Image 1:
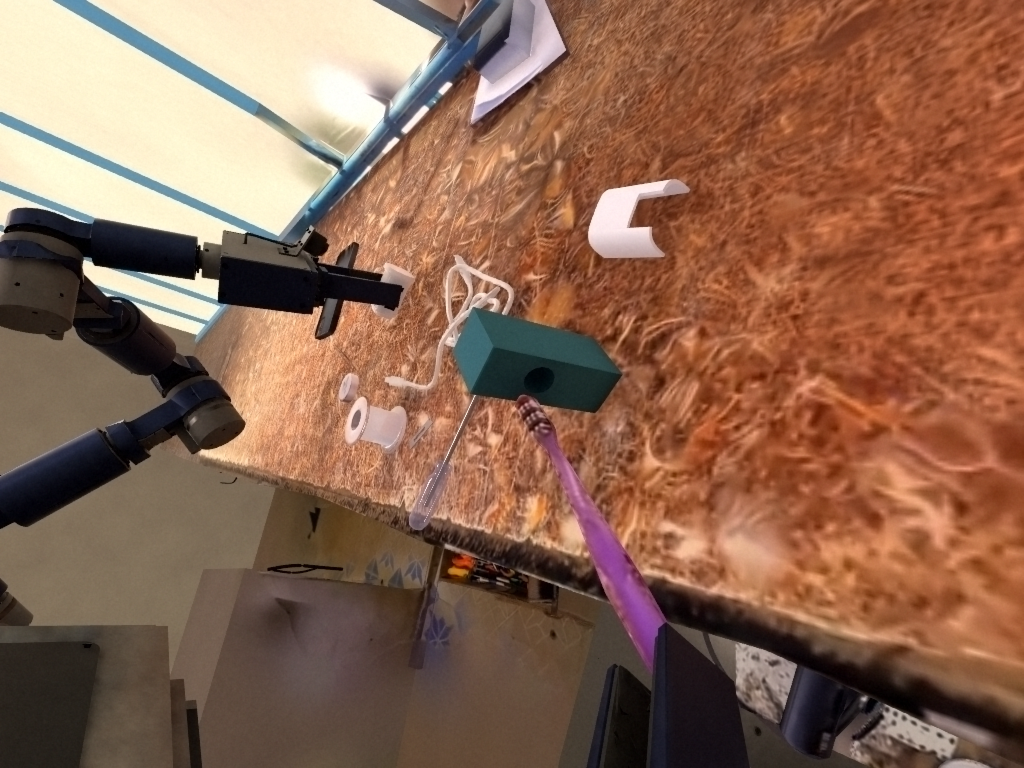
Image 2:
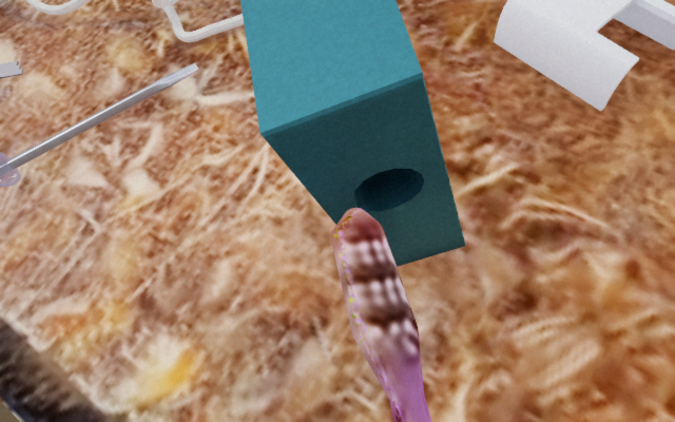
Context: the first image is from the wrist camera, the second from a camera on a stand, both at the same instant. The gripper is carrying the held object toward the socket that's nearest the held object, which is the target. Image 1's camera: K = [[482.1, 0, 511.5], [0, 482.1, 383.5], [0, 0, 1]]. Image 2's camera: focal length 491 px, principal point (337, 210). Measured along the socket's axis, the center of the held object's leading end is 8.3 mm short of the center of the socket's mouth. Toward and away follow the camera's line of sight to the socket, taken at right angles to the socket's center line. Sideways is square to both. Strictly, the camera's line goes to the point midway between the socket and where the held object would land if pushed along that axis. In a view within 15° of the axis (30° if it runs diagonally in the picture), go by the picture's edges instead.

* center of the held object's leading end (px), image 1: (523, 398)
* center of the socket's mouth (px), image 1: (539, 380)
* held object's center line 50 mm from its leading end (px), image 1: (561, 467)
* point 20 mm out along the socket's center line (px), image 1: (553, 404)
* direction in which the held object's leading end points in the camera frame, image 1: [-0.33, -0.61, 0.72]
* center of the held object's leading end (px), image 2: (352, 215)
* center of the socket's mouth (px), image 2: (387, 191)
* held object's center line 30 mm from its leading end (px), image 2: (386, 350)
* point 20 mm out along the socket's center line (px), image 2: (408, 266)
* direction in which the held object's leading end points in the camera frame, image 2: [-0.20, -0.86, 0.46]
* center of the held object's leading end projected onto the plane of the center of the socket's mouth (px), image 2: (345, 184)
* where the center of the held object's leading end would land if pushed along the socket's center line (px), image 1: (518, 389)
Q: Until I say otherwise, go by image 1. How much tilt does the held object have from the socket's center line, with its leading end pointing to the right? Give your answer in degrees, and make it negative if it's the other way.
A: -1
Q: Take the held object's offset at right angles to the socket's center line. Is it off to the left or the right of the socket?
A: left
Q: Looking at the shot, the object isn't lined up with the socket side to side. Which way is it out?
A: Left
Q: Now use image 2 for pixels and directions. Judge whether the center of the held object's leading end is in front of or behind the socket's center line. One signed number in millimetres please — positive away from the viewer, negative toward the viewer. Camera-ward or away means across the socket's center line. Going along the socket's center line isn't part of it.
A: -8.2
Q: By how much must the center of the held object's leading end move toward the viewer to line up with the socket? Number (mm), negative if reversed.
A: -8.2
